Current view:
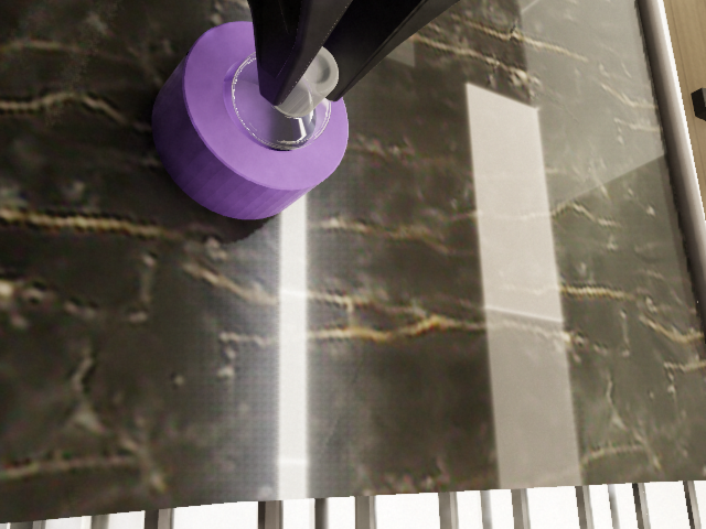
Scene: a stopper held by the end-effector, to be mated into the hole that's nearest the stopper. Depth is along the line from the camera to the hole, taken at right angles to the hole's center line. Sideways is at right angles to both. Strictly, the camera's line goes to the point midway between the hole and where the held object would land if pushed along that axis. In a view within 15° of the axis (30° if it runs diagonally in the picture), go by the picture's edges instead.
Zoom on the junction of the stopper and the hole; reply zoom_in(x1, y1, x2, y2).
zoom_in(130, 10, 340, 220)
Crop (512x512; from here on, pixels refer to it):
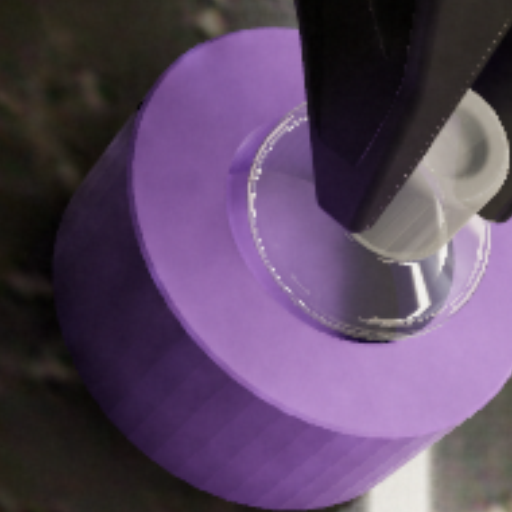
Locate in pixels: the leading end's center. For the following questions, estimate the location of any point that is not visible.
(363, 223)
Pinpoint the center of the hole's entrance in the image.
(344, 226)
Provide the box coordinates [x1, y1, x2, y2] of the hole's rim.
[226, 112, 454, 343]
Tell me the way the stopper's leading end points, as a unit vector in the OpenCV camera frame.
[-0.47, 0.20, 0.86]
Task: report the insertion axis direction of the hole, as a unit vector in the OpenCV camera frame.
[-0.54, 0.30, 0.79]
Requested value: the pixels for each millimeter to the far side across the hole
5.0
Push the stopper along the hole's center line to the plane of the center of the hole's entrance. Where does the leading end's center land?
(350, 236)
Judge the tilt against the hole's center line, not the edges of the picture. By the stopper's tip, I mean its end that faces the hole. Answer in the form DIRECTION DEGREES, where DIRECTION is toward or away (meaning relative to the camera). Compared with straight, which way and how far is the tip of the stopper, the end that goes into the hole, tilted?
away 8.6
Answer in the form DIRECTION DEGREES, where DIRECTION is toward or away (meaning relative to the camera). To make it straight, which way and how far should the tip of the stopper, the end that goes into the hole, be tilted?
toward 8.6
